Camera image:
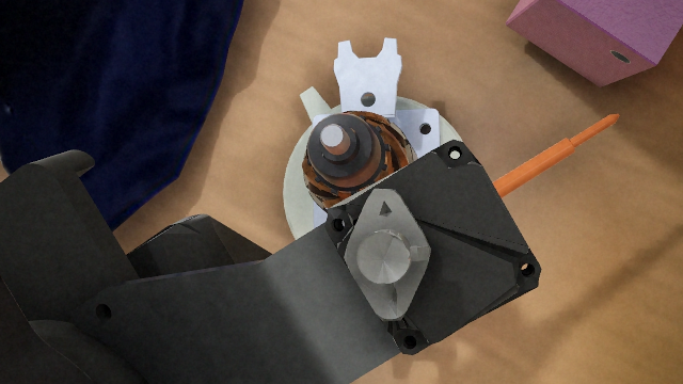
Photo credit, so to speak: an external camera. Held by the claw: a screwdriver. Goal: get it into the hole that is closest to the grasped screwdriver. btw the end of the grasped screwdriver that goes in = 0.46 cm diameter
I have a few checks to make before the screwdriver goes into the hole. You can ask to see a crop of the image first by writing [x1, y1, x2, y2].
[453, 0, 683, 230]
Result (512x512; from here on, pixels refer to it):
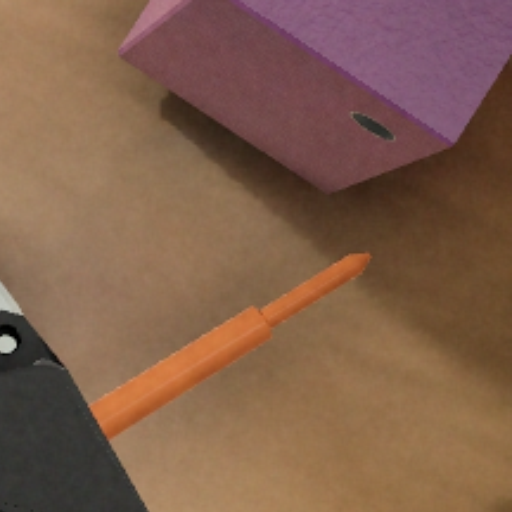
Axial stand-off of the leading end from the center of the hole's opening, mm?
13 mm
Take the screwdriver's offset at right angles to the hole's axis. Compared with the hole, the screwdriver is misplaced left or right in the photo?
Right
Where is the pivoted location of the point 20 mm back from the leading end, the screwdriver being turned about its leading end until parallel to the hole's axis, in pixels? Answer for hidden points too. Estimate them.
(278, 399)
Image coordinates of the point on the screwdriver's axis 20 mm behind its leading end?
(224, 345)
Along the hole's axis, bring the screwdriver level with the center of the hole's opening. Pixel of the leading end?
(426, 165)
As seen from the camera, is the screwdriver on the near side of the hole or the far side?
far
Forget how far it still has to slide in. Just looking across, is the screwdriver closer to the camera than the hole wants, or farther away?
farther away
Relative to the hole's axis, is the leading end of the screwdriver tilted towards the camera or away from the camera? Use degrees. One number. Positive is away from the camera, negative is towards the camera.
3.5
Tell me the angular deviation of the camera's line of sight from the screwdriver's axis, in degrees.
75.8
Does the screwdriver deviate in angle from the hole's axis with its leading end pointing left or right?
right
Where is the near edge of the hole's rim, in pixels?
(375, 121)
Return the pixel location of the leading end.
(369, 255)
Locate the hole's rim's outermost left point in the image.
(351, 113)
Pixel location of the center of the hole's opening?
(372, 126)
